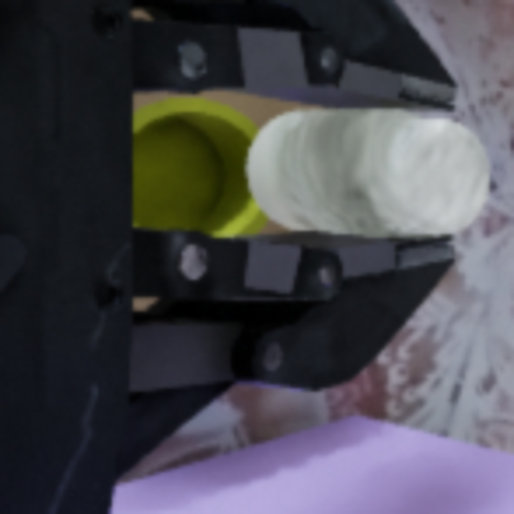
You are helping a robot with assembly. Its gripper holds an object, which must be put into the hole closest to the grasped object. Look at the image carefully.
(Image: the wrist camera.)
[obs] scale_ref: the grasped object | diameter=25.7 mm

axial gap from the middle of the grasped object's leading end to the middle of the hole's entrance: 25.1 mm
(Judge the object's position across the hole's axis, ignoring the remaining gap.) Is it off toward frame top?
Yes
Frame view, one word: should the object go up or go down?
down
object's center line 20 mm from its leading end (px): (366, 173)
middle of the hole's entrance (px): (196, 179)
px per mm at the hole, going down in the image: 4.5
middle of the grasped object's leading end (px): (305, 171)
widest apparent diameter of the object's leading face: 120 px
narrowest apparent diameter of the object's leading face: 115 px
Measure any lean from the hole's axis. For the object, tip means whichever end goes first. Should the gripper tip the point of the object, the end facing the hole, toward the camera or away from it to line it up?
Away from it
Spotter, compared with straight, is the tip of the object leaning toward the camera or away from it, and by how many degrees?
Toward the camera, 2°
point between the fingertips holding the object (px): (386, 171)
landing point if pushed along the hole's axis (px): (242, 166)
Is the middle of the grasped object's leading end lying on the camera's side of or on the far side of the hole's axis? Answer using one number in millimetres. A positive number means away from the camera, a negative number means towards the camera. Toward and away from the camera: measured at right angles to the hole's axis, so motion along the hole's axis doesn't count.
9.2
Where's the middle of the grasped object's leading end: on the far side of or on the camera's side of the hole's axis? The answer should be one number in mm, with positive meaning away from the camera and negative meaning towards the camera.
9.2
